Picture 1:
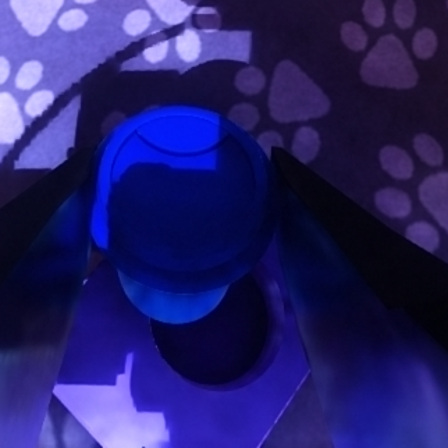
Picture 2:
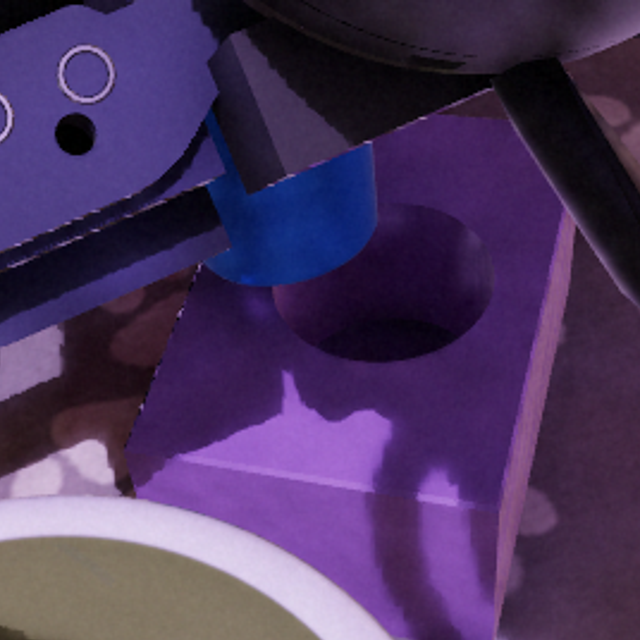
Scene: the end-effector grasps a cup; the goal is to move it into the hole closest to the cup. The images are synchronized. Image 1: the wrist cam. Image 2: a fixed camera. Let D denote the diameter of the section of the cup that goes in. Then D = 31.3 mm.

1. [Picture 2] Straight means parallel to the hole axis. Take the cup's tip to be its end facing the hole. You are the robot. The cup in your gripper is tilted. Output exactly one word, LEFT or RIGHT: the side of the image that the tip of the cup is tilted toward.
RIGHT
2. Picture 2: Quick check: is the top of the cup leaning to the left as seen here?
Yes.
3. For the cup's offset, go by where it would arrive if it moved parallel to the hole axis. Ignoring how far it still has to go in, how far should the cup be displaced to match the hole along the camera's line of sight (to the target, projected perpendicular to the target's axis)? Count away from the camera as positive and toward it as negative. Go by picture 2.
-5 mm
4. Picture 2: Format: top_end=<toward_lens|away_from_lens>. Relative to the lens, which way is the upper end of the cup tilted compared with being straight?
top_end=away_from_lens
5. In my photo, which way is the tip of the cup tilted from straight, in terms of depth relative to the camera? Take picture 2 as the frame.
Toward the camera
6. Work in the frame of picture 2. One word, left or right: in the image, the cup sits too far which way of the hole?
left
